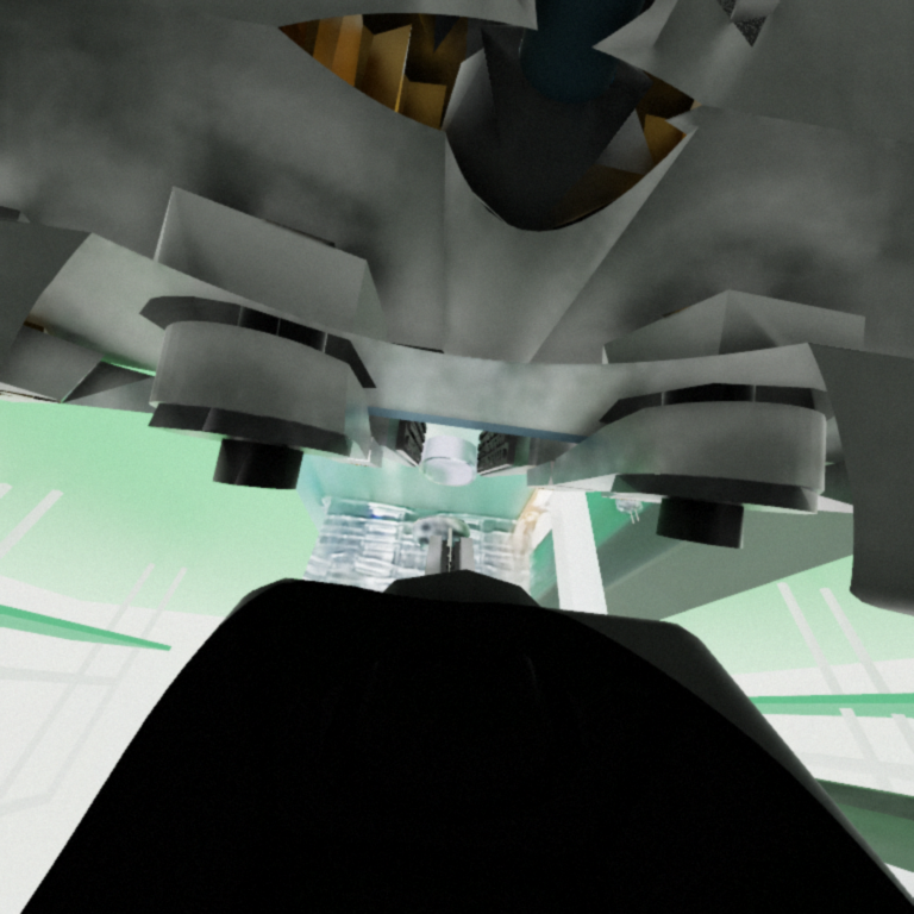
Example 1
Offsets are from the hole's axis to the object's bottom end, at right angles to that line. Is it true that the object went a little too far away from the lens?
Yes
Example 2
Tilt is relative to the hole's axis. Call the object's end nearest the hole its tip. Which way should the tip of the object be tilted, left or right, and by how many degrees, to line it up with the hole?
Right, 3 degrees
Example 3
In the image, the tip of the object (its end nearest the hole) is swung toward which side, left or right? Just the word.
left
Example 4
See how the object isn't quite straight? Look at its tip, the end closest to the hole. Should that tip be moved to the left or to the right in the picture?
Right
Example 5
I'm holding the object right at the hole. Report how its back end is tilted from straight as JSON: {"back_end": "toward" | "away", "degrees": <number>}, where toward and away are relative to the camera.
{"back_end": "toward", "degrees": 15}
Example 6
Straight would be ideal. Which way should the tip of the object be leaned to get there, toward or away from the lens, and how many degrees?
Toward the lens, 15°
